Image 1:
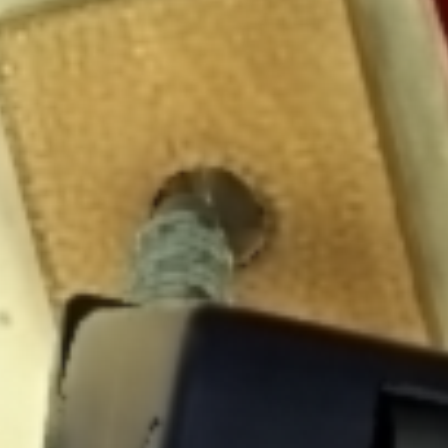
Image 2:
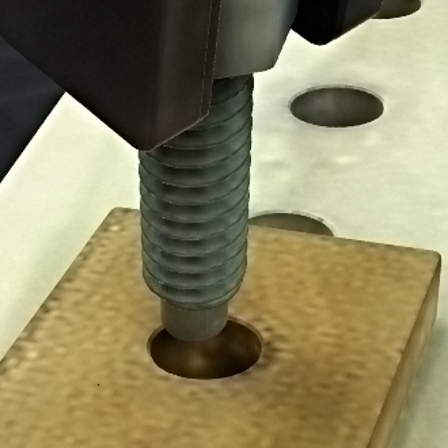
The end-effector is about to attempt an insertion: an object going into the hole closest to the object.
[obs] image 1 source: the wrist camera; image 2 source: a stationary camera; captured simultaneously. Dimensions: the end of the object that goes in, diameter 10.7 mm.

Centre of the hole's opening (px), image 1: (207, 222)
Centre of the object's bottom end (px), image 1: (186, 220)
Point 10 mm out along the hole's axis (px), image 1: (187, 248)
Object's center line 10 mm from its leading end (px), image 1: (180, 267)
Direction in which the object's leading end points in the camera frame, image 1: [0.13, -0.39, 0.91]
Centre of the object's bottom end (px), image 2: (194, 318)
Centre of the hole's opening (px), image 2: (205, 345)
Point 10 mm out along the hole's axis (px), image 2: (204, 267)
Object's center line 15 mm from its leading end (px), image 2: (194, 222)
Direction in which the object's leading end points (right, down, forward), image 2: [0.05, 0.61, 0.79]
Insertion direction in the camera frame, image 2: [0.06, 0.81, 0.59]
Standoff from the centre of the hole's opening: 2.4 mm
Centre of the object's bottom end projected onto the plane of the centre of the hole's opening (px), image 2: (194, 337)
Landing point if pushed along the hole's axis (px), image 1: (191, 214)
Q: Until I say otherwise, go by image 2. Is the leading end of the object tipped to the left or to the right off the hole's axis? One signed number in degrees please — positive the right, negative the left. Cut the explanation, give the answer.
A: -0.8
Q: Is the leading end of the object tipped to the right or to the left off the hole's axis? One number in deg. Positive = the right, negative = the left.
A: -0.8
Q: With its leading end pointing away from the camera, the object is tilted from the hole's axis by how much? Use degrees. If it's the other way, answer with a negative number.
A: 16.1
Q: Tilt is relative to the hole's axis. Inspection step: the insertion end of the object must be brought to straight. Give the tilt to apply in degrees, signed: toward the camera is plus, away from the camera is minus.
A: 16.1°
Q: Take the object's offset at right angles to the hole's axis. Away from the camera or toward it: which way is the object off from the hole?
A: away
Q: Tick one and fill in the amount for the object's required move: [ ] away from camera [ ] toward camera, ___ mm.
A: Toward camera, 1.7 mm
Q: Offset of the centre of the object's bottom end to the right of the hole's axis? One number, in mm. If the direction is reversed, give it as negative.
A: -1.2
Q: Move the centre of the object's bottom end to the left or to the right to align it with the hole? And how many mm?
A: 1.2 mm right
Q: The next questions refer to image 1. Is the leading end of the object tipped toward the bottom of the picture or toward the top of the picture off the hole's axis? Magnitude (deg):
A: 13.0° up
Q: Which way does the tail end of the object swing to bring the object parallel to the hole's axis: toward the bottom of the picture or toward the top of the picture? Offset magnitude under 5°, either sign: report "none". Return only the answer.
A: Up
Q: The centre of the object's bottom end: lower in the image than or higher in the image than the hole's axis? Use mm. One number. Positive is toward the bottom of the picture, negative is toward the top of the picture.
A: -0.8
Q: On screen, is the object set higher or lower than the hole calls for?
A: higher
